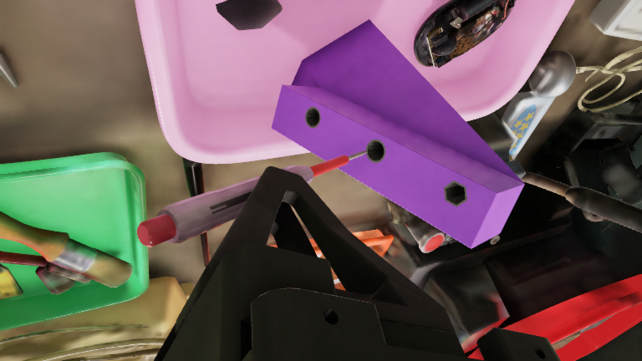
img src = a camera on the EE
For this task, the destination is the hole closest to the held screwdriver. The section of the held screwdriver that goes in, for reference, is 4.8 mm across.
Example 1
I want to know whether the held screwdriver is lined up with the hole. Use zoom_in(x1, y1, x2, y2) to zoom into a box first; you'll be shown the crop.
zoom_in(310, 90, 410, 190)
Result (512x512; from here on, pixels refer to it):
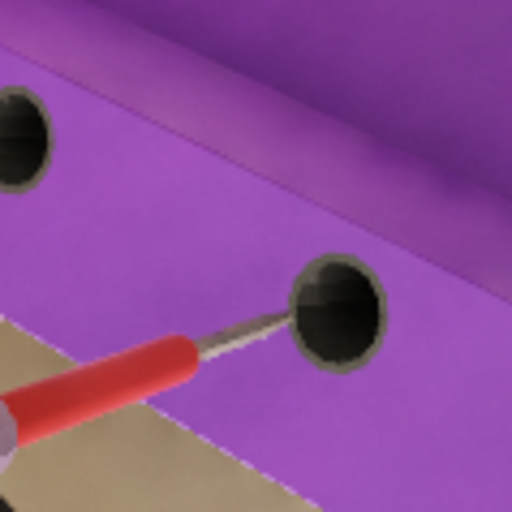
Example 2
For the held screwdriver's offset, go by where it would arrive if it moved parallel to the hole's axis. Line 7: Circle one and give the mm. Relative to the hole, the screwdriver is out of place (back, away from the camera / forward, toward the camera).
Back, away from the camera, 3.5 mm
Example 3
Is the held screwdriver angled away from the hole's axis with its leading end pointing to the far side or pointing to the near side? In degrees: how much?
Far side, 7.1 deg
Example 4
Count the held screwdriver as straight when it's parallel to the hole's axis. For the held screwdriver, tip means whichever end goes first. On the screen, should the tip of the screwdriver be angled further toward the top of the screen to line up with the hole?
No
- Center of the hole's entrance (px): (337, 313)
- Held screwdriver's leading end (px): (289, 315)
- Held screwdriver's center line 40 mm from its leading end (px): (74, 396)
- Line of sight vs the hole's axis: 34.6 deg
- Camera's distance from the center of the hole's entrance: 22.8 cm
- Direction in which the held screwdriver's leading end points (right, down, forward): [0.55, -0.23, 0.80]
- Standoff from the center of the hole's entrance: 3.3 mm
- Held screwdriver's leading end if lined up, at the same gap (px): (318, 315)
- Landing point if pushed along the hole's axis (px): (308, 313)
